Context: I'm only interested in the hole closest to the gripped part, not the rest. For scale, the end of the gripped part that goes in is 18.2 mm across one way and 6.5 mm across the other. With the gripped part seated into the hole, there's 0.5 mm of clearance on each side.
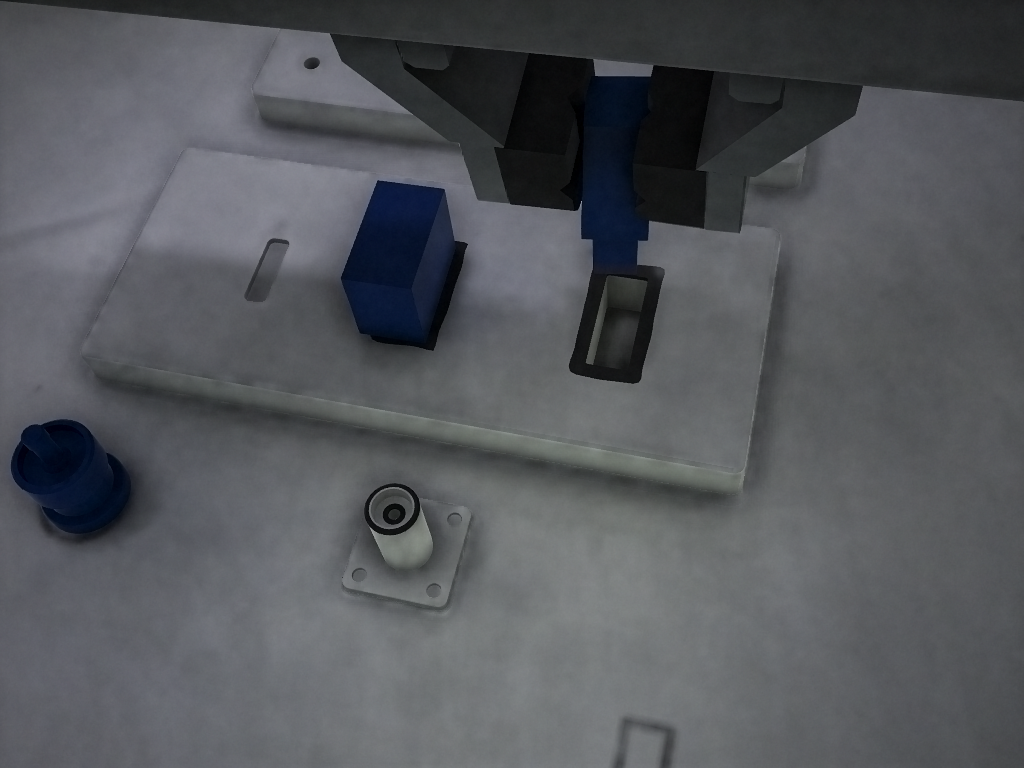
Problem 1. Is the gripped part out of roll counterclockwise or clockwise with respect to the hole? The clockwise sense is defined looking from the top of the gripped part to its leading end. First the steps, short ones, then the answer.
Across its leading end, its midline runs from (596, 226) to (638, 227)
Matched to the hole, that would run from (596, 224) to (638, 230)
So it's rolled about 9° counterclockwise
Answer: Counterclockwise

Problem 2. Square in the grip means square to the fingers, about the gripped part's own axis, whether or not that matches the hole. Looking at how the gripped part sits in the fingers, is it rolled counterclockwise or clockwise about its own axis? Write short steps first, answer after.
Across its leading end, its midline runs from (596, 226) to (638, 227)
Square in the fingers, that would run from (596, 224) to (638, 230)
So it's rolled about 9° counterclockwise
Answer: Counterclockwise

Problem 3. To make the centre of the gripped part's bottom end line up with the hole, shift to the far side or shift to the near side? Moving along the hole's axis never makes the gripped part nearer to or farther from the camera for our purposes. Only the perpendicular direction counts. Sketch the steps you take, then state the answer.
Leading end at (617, 227), hole at (617, 319)
Gap along the axis ≈ 22.6 mm
Pushed straight in, it lands at (616, 310)
Its miss has a component of 9.2 px to the far side
Scale that way ≈ 4.83 px/mm
Offset = 9.2 / 4.83 = 1.9 mm
Answer: Near side

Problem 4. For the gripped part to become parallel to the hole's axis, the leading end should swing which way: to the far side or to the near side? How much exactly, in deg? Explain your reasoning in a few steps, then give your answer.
Leading end at (617, 227)
20 mm back along its center line: (618, 133)
If it were straight, that would be at (618, 135)
The difference has a component of 2.8 px to the far side
At about 5.36 px/mm, that's 2.8 / 5.36 = 0.5 mm
Its top leans asin(0.5 / 20) = 1° that way, so its leading end points to the near side
Answer: 1° to the far side

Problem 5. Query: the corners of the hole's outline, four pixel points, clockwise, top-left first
(606, 271), (649, 277), (628, 371), (584, 363)

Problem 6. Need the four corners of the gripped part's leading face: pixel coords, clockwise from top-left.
(599, 182), (640, 183), (636, 274), (593, 273)

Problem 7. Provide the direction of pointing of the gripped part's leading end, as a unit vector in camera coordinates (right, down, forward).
[0.08, 0.54, 0.84]
